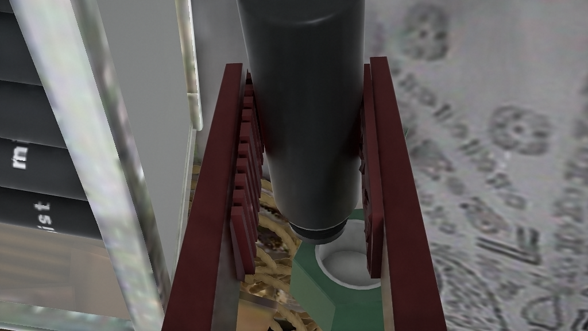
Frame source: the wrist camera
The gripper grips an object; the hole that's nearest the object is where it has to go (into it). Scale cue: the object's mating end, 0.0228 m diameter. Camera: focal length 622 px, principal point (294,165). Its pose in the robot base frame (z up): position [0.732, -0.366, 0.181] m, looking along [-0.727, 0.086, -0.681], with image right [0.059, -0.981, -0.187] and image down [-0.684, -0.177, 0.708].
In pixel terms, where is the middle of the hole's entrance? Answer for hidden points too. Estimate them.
(357,252)
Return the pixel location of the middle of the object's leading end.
(318,220)
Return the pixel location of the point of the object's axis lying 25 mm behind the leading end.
(314,172)
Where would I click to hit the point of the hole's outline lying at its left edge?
(319,245)
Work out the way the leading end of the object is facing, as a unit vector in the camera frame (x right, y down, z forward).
[0.08, 0.56, 0.82]
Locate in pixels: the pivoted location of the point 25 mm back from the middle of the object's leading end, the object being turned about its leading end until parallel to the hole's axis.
(326,161)
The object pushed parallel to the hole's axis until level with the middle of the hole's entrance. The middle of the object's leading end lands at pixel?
(313,252)
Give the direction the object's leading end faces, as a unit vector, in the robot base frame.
[-0.98, -0.10, -0.17]
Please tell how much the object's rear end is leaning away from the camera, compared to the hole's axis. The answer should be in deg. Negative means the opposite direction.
-10.2
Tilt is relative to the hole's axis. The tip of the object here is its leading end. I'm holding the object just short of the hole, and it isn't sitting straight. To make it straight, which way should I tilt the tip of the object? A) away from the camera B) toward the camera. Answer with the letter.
B
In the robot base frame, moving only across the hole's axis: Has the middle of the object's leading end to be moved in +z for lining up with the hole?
no
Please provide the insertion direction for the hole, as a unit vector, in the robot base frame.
[-1.00, 0.00, 0.00]
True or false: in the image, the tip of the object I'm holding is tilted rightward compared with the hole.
True
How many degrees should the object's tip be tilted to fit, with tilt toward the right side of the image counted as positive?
-5.8°
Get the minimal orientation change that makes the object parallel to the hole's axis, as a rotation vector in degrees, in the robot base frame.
[0, 10, -6]
